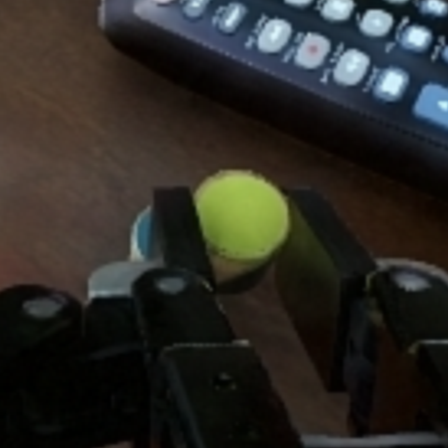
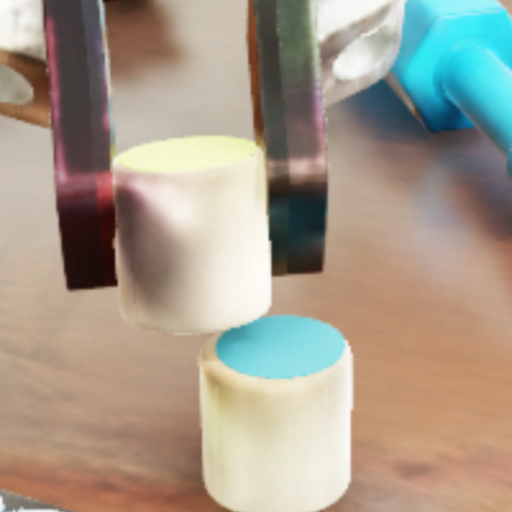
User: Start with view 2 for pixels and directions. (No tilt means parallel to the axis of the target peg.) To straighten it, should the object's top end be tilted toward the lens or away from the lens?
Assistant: Toward the lens, 8 degrees.
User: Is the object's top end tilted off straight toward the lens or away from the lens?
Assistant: Away from the lens, 8 degrees.
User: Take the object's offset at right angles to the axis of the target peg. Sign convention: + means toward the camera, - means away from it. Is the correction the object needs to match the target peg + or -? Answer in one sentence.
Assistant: The correction is +.
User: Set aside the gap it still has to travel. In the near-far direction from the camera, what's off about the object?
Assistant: It's too far from the camera.
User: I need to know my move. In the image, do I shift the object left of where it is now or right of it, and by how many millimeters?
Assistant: Right of it, 9 mm
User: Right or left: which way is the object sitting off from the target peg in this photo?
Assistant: left
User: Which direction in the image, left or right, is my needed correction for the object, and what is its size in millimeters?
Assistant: Right, 9 mm
